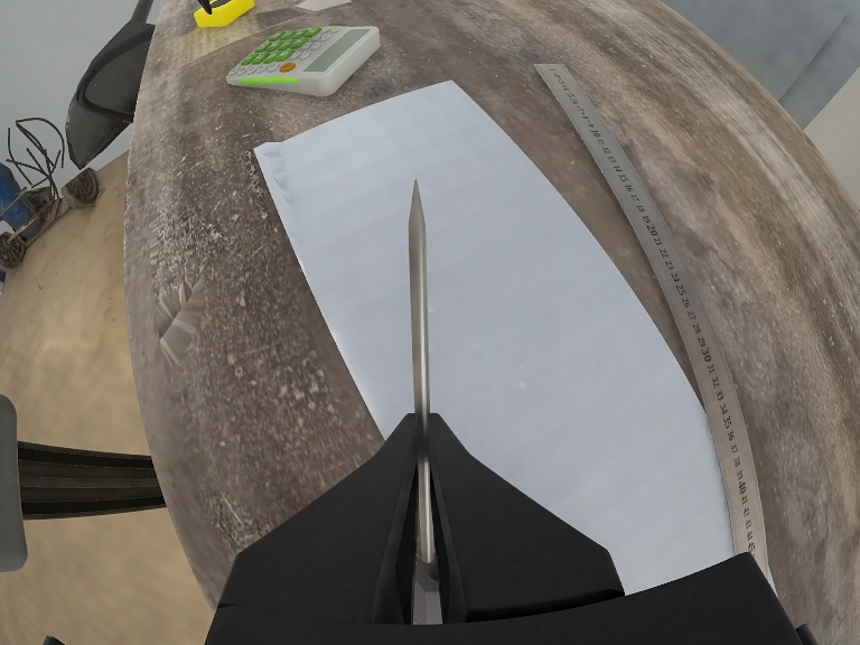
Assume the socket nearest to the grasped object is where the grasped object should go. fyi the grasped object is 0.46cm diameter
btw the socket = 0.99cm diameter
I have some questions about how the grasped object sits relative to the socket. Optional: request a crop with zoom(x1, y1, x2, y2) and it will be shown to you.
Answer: zoom(380, 510, 500, 630)
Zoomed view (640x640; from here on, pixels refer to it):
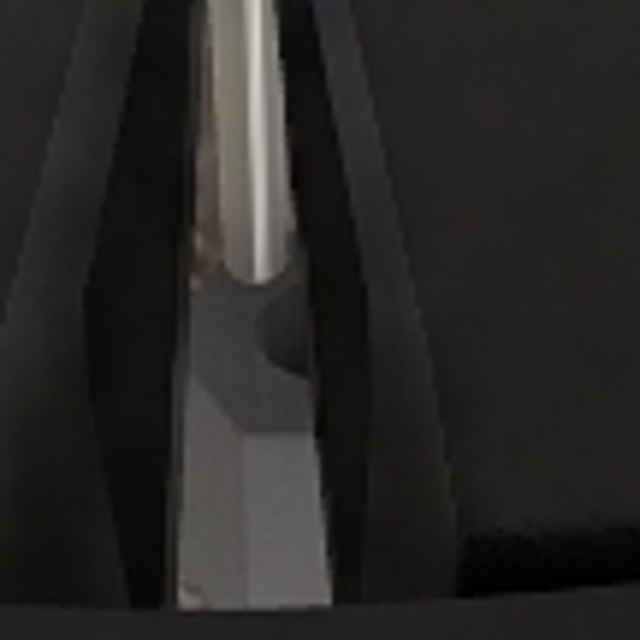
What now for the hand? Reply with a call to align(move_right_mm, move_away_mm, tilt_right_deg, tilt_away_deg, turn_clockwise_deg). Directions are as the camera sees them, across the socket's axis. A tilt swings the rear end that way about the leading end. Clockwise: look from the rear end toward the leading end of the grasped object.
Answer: align(4.8, -2.6, 1, 0, 0)
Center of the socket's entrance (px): (322, 329)
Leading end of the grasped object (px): (255, 266)
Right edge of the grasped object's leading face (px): (287, 266)
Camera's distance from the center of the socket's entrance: 15.7 cm
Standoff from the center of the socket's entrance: 4.7 mm
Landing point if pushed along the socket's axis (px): (256, 303)
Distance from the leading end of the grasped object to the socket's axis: 5.5 mm
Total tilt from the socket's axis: 1°
